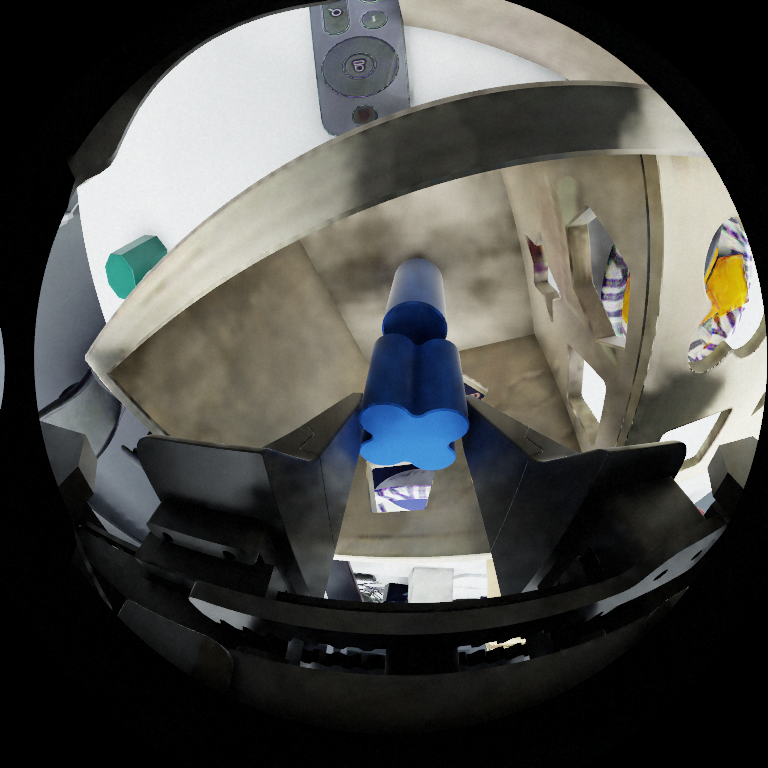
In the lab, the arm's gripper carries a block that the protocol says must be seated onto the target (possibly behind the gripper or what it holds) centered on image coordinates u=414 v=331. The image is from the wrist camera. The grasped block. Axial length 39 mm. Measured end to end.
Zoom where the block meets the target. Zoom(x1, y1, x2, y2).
zoom(310, 290, 560, 540)
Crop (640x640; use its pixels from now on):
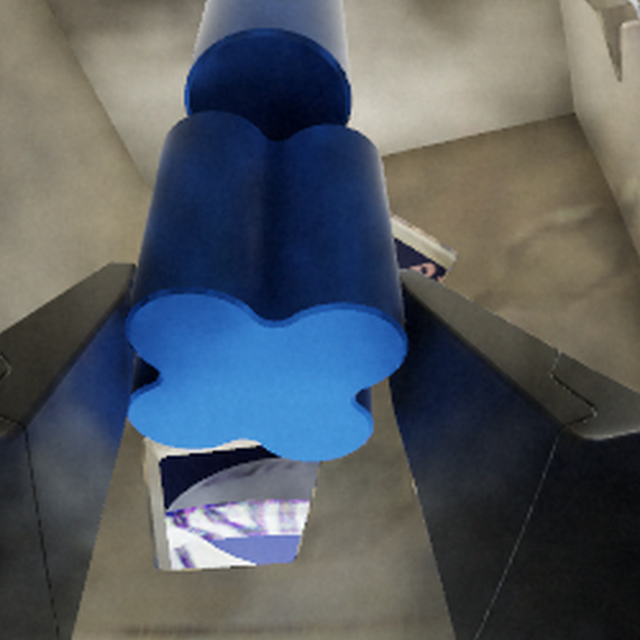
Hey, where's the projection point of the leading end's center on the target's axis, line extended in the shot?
(265, 136)
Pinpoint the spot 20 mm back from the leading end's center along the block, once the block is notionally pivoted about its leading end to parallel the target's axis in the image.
(258, 287)
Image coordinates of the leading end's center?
(265, 203)
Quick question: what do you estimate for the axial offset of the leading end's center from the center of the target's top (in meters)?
0.0091 m
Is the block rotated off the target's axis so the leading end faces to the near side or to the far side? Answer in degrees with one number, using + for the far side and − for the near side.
0
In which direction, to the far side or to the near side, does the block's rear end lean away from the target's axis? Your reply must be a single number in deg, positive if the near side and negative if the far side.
0
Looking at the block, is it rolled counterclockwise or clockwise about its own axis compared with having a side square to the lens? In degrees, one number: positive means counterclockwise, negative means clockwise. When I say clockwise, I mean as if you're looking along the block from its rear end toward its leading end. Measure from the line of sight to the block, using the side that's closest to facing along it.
-6
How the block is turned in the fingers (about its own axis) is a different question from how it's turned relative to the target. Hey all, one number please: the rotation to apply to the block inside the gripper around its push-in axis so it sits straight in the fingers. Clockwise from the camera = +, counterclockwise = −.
-3°
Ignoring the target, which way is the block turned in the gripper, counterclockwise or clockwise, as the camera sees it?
It's turned clockwise in the gripper.
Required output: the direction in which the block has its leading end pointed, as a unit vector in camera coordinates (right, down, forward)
[0.10, -0.68, 0.73]
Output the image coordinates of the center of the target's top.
(267, 106)
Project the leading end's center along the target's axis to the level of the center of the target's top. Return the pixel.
(267, 171)
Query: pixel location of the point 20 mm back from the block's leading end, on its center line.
(262, 287)
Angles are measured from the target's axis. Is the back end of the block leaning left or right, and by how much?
Right, 2°
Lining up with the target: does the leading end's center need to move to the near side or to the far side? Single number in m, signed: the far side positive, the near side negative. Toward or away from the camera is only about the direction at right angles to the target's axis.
-0.0140
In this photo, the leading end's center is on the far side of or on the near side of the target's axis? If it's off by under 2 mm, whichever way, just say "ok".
Far side
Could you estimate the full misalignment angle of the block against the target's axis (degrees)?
2 deg
